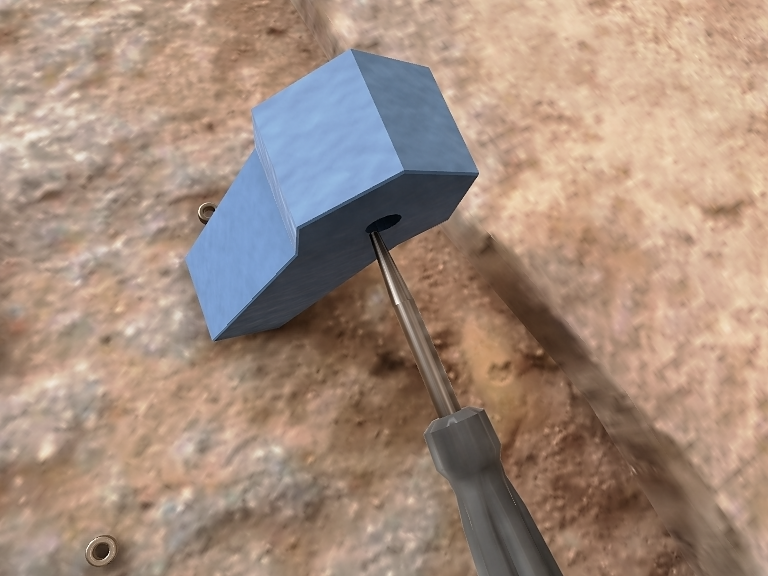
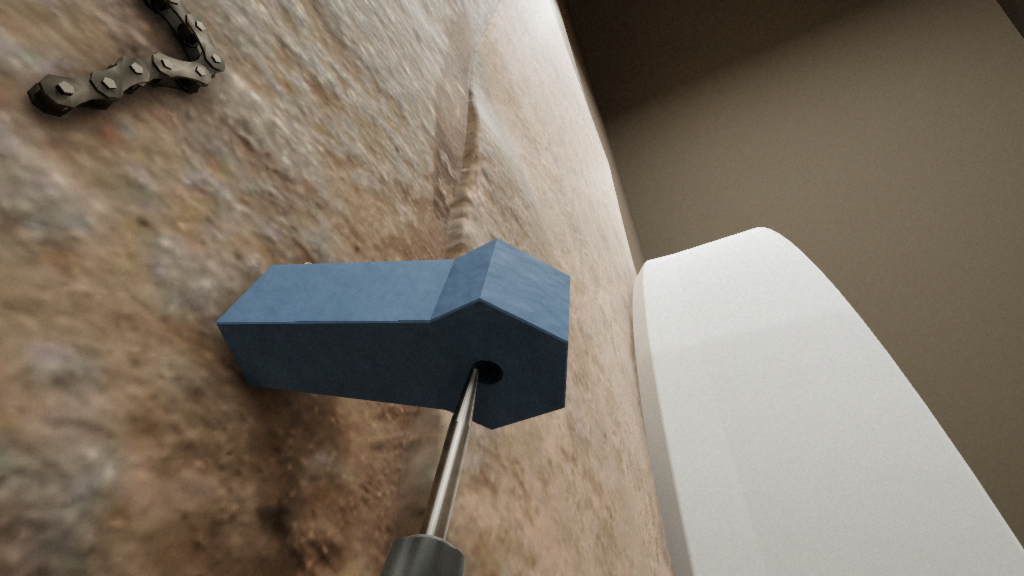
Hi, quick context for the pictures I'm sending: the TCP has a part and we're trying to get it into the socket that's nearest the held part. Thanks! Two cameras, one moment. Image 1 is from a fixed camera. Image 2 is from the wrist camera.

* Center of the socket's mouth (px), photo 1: (383, 224)
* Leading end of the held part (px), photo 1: (373, 232)
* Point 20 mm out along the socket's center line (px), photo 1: (412, 292)
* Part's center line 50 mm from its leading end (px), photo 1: (449, 409)
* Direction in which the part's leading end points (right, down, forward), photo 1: [-0.38, -0.90, 0.20]
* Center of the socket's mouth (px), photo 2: (486, 372)
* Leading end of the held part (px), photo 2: (474, 370)
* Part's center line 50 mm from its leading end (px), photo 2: (431, 541)
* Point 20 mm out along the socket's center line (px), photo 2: (474, 427)
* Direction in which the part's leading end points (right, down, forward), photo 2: [0.12, -0.60, 0.79]
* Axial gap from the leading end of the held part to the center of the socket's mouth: 0.6 mm
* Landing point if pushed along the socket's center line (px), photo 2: (474, 369)
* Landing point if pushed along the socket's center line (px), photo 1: (372, 230)

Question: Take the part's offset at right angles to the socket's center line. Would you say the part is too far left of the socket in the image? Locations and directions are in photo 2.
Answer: Yes

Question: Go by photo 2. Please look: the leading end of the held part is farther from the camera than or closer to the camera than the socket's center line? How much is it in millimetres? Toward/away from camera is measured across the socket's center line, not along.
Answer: Closer, 0.4 mm

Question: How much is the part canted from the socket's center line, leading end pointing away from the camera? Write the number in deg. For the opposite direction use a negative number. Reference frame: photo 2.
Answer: -1
